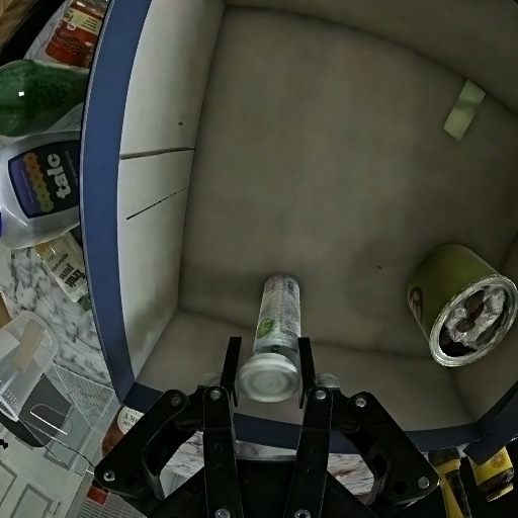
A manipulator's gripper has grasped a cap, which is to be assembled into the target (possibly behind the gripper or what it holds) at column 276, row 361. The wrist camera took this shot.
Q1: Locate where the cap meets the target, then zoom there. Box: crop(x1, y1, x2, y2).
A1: crop(210, 310, 330, 430)
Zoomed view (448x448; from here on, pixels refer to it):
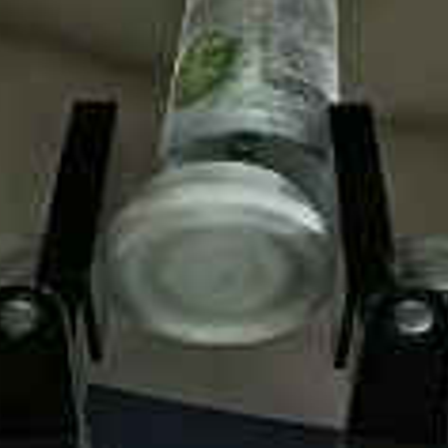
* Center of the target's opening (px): (247, 194)
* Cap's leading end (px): (219, 223)
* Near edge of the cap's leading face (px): (224, 161)
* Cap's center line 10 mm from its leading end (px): (218, 274)
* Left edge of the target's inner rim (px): (158, 186)
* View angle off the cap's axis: 49°
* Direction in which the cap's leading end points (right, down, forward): [0.05, -0.44, 0.90]
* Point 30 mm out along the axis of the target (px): (233, 348)
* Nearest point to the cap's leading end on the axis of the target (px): (243, 242)
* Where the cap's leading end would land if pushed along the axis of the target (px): (224, 175)
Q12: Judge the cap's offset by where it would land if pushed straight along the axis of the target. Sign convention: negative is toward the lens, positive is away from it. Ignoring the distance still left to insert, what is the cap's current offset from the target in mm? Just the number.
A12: -4.0
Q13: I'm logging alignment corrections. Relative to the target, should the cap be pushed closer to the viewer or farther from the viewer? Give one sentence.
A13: It should be pushed farther from the viewer.
